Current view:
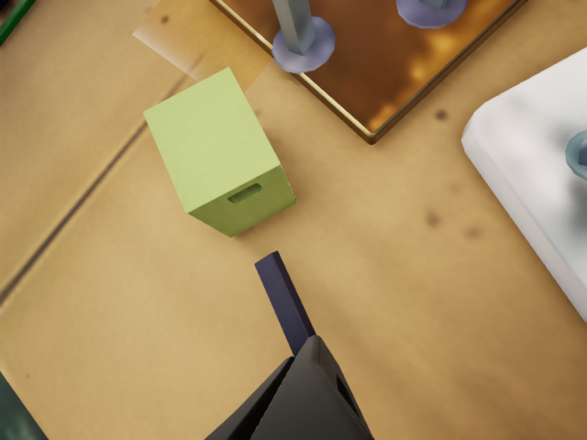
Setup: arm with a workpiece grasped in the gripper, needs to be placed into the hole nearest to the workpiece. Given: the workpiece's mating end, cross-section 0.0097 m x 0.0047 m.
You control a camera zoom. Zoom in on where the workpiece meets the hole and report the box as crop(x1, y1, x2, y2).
crop(140, 150, 360, 370)
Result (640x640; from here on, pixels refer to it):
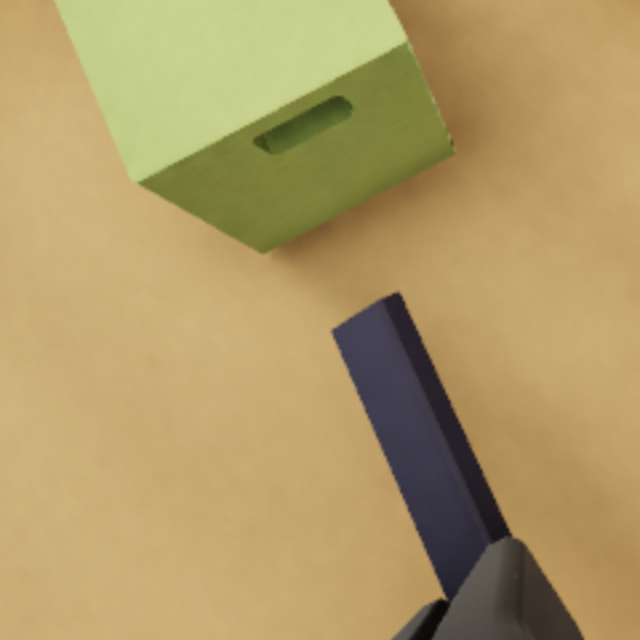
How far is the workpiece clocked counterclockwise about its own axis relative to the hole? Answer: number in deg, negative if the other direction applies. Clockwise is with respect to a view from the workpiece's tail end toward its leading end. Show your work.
Across its leading end, its midline runs from (338, 326) to (390, 290)
Matched to the hole, that would run from (329, 326) to (398, 291)
So it's rolled about 29° counterclockwise
=> 29
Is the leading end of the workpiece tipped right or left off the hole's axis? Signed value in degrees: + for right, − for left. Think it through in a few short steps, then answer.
Leading end at (363, 308)
30 mm back along its center line: (469, 542)
If it were straight, that would be at (474, 540)
The difference has a component of 5.3 px left
At about 8.8 px/mm, that's 5.3 / 8.8 = 0.6 mm
Its tail end leans asin(0.6 / 30) = 1° that way, so its leading end points right
=> 1
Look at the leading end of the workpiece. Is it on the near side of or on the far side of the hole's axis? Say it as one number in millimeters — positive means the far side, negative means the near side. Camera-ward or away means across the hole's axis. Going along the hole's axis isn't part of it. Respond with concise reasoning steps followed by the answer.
Leading end at (363, 308), hole at (306, 126)
Gap along the axis ≈ 26.2 mm
Pushed straight in, it lands at (278, 129)
Its miss has a component of 8.4 px to the near side
Scale that way ≈ 2.98 px/mm
Offset = 8.4 / 2.98 = 2.8 mm
=> -2.8
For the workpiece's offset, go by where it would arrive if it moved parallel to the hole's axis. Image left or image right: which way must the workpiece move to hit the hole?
Image right
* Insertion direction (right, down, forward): [-0.44, -0.86, 0.26]
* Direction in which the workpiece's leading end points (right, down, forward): [-0.43, -0.86, 0.28]
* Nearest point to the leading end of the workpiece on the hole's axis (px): (391, 300)
